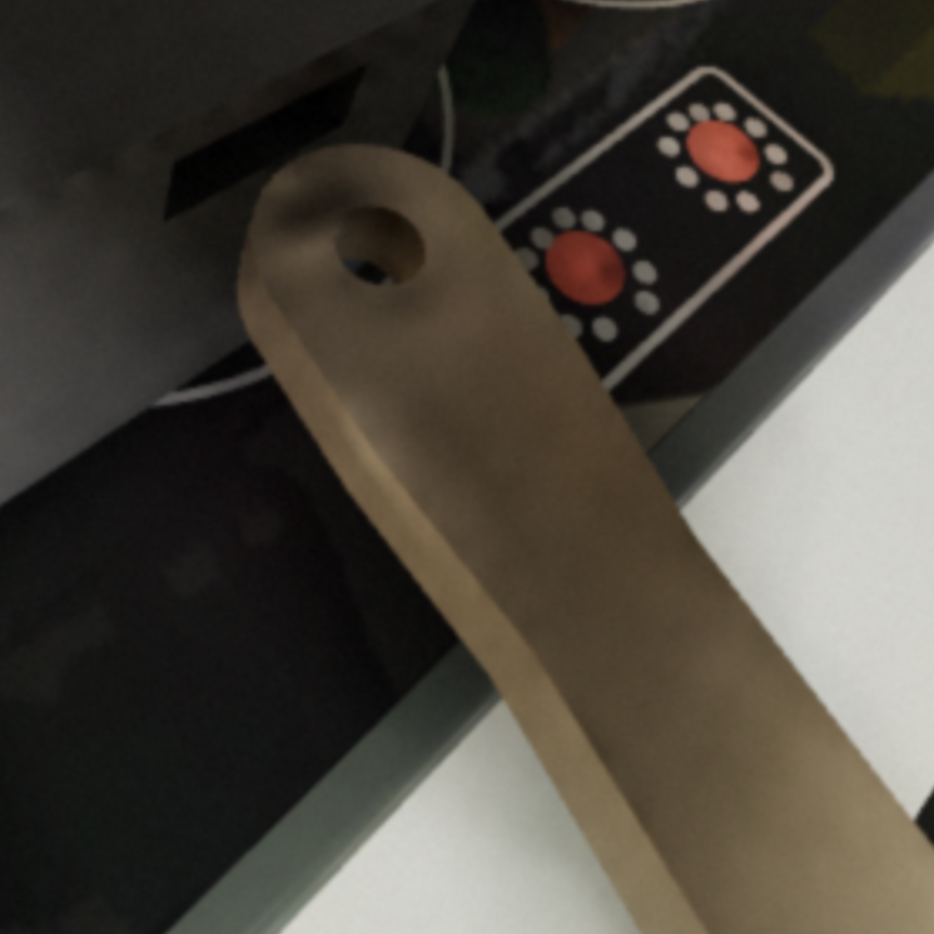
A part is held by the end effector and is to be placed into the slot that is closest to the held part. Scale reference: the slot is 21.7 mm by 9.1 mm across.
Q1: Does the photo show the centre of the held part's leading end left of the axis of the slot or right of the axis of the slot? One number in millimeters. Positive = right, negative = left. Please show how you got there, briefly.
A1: Leading end at (306, 178), slot at (267, 141)
Gap along the axis ≈ 5.1 mm
Pushed straight in, it lands at (270, 137)
Its miss has a component of 4.2 px right
Scale that way ≈ 11.26 px/mm
Offset = 4.2 / 11.26 = 0.4 mm
Final answer: +0.4
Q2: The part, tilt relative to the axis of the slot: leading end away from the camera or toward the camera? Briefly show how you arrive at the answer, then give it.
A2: If it were straight, the part would be seen about 70° from end-on
It's seen about 63° from end-on
Its tail end leans 70 - 63 = 7° toward the camera, so its leading end points away from the camera
Final answer: away
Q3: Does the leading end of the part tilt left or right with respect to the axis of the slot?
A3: right
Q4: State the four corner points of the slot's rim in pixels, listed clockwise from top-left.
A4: (173, 161), (367, 63), (342, 125), (162, 223)
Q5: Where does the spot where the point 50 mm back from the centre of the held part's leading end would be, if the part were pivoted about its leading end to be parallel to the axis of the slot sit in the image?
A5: (771, 691)
